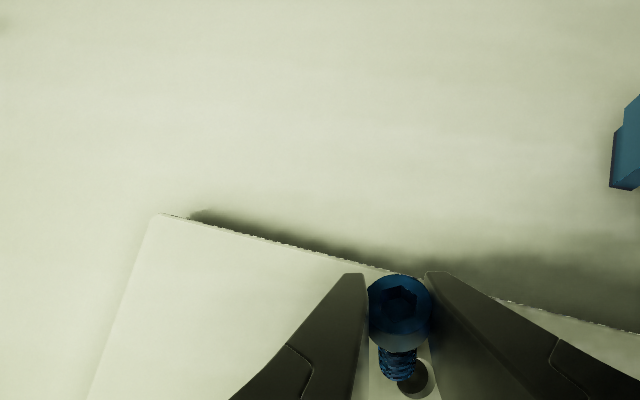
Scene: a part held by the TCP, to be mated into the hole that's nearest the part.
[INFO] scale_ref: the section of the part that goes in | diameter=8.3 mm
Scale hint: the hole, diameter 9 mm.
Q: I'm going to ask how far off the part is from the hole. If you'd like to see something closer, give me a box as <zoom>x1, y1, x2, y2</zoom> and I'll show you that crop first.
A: <zoom>330, 270, 460, 400</zoom>
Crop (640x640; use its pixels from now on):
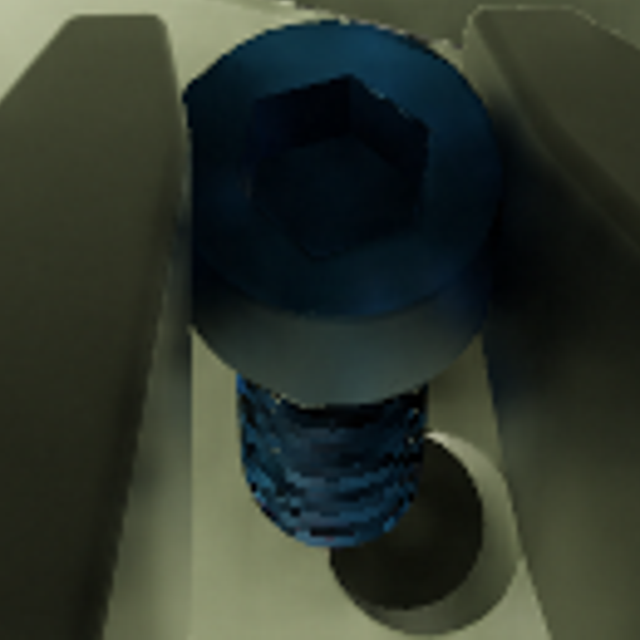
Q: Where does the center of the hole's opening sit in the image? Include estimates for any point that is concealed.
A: (423, 531)
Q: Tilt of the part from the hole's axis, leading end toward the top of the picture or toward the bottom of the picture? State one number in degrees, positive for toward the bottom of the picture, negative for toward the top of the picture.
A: 24.0
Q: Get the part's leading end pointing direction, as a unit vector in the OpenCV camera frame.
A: [0.11, 0.63, 0.77]
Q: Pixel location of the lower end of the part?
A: (330, 459)
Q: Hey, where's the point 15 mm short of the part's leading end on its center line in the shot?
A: (332, 314)
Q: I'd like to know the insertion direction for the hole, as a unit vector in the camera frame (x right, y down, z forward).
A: [0.07, 0.27, 0.96]
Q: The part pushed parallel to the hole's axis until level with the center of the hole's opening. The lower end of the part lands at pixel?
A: (325, 457)
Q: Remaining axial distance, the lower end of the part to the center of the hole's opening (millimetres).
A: Hard to tell when looking along the axis: about 1 to 16 mm. A side view would help.
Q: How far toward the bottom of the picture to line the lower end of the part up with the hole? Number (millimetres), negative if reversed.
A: 3.3
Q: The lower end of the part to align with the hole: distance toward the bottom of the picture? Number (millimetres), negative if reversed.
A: 3.3
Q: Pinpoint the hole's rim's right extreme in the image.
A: (520, 532)
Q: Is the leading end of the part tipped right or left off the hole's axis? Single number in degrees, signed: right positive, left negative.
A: 2.2
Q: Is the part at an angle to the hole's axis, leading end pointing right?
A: Yes
